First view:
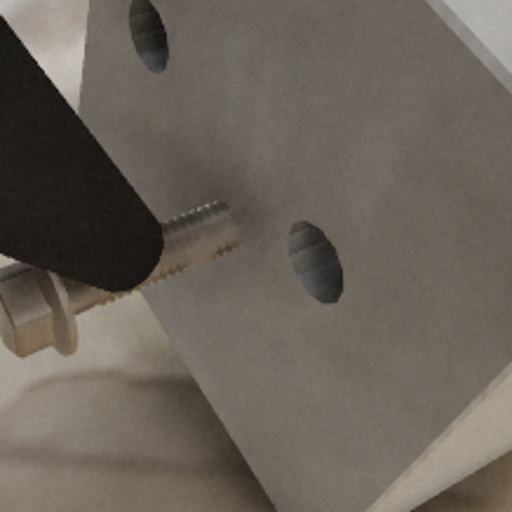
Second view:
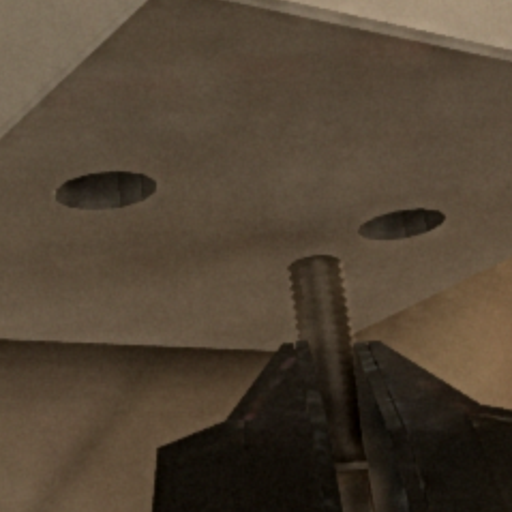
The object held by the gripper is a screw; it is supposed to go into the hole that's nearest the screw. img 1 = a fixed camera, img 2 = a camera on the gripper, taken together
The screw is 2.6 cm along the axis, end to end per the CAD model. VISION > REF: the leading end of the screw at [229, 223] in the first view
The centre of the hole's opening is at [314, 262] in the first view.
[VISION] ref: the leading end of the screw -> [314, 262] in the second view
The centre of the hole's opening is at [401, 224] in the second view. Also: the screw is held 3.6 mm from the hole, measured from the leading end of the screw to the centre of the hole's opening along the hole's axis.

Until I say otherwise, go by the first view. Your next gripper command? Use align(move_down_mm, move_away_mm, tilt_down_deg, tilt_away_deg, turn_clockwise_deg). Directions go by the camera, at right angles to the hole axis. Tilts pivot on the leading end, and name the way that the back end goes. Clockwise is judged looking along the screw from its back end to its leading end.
align(7.2, -7.1, 0, -1, 0)
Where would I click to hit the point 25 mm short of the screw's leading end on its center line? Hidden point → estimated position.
[13, 310]
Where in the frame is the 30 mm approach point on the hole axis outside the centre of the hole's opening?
[46, 380]
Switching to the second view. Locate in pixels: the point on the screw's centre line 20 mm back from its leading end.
[343, 461]
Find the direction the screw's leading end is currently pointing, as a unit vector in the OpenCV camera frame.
[-0.13, -0.93, 0.35]
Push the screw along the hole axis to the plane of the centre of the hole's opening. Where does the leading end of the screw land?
[309, 228]
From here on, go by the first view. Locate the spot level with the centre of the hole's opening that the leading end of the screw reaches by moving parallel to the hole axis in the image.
[257, 212]
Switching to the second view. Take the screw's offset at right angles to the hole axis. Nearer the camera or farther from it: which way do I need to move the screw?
Farther from it.
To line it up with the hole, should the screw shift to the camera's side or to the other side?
the other side
